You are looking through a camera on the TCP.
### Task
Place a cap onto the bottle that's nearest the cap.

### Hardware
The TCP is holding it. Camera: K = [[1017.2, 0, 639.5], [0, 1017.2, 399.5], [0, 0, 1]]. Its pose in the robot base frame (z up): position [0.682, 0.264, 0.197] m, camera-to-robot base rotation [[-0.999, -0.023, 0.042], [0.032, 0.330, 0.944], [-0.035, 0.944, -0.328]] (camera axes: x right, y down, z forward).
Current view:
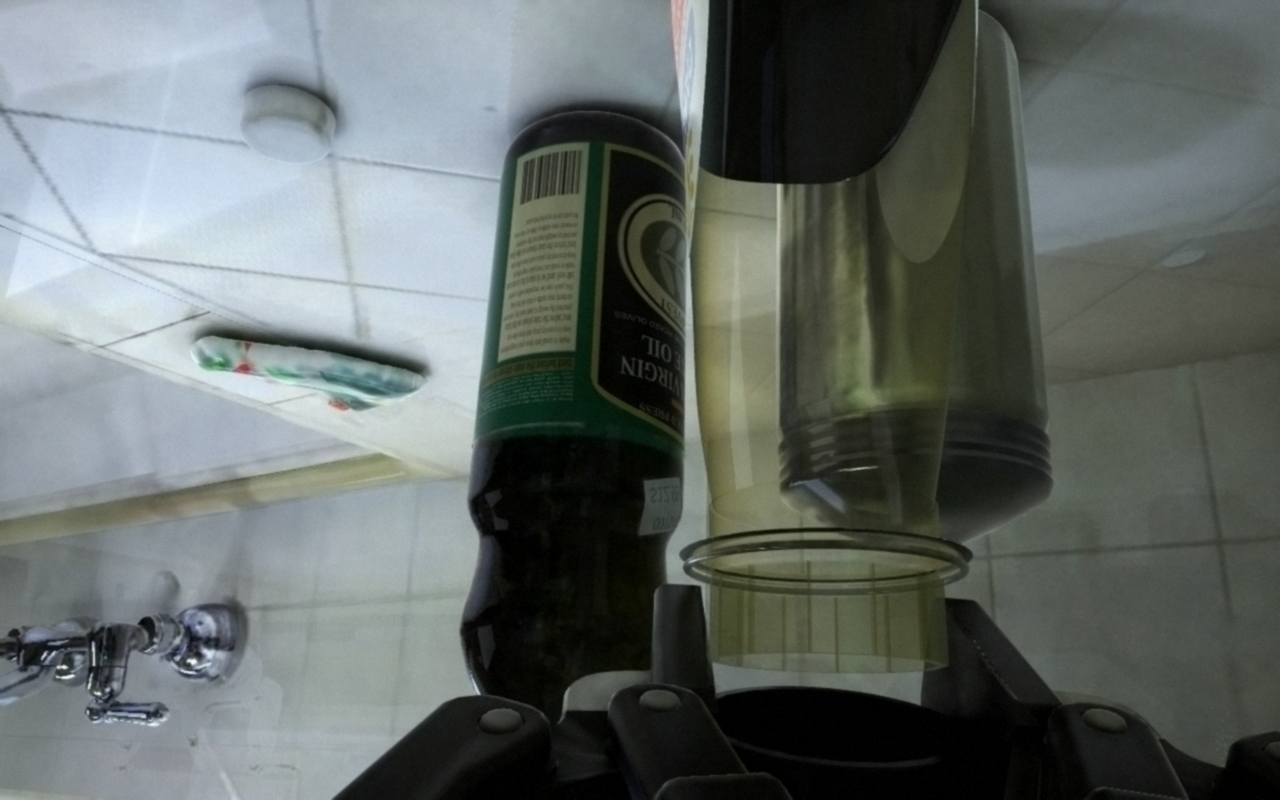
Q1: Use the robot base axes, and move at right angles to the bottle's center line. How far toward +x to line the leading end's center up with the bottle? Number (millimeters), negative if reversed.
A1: 0.2
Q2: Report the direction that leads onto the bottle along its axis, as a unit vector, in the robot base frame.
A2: [0.00, 0.00, -1.00]
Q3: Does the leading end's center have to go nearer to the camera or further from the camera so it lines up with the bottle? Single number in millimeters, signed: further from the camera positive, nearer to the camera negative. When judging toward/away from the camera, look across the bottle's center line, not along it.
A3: 0.4
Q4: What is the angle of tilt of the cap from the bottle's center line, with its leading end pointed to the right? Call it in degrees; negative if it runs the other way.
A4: 4
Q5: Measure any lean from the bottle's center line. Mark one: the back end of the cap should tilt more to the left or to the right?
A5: right
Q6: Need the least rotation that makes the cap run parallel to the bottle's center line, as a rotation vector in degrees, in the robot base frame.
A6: [18, -2, 0]
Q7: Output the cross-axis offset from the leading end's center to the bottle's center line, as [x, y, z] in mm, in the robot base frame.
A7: [0.2, 0.4, 0.0]
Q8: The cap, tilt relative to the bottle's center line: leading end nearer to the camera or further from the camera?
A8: Nearer
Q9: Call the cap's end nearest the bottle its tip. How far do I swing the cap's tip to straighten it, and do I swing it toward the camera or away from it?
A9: 17°, away from the camera
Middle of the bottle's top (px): (824, 664)
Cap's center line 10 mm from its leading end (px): (824, 789)
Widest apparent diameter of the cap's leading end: 289 px
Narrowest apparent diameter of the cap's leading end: 78 px
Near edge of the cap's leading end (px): (825, 764)
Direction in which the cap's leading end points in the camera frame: [0.05, -1.00, 0.03]
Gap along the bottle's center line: 7.9 mm
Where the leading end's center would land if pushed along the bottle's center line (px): (826, 664)
